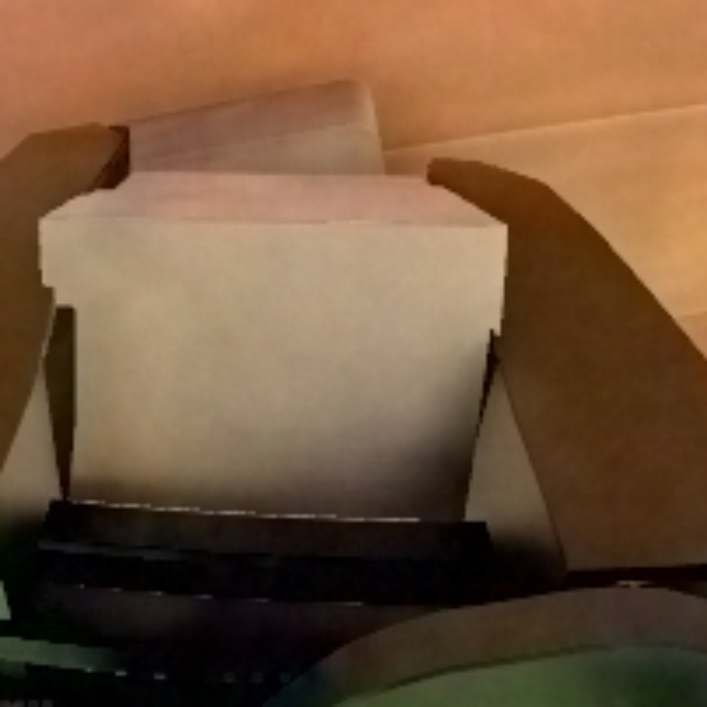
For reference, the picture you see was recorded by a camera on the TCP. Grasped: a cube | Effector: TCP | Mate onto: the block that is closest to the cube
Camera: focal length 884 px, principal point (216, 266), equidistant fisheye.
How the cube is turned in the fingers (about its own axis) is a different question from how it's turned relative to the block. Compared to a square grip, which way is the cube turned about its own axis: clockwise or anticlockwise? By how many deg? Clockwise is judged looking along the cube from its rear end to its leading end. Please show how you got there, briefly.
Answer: Across its leading end, its midline runs from (118, 319) to (421, 324)
Square in the fingers, that would run from (118, 314) to (421, 329)
So it's rolled about 2° anticlockwise
=> anticlockwise, 2°
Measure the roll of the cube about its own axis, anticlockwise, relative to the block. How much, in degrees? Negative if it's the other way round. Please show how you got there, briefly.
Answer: Across its leading end, its midline runs from (118, 319) to (421, 324)
Matched to the block, that would run from (122, 349) to (419, 293)
So it's rolled about 12° clockwise
=> -12
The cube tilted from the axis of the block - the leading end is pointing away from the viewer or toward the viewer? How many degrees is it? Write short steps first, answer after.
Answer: If it were straight, the cube would be seen about 36° from end-on
It's seen about 15° from end-on
Its rear end leans 36 - 15 = 21° toward the viewer, so its leading end points away from the viewer
=> away, 21°
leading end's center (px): (270, 322)
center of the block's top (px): (252, 277)
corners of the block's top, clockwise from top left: (71, 178), (377, 123), (414, 366), (151, 401)
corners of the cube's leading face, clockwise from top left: (116, 172), (428, 177), (411, 459), (122, 453)
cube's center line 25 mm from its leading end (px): (269, 417)
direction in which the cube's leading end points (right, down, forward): [0.06, -0.20, 0.98]
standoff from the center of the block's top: 7.3 mm
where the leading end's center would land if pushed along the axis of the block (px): (272, 280)
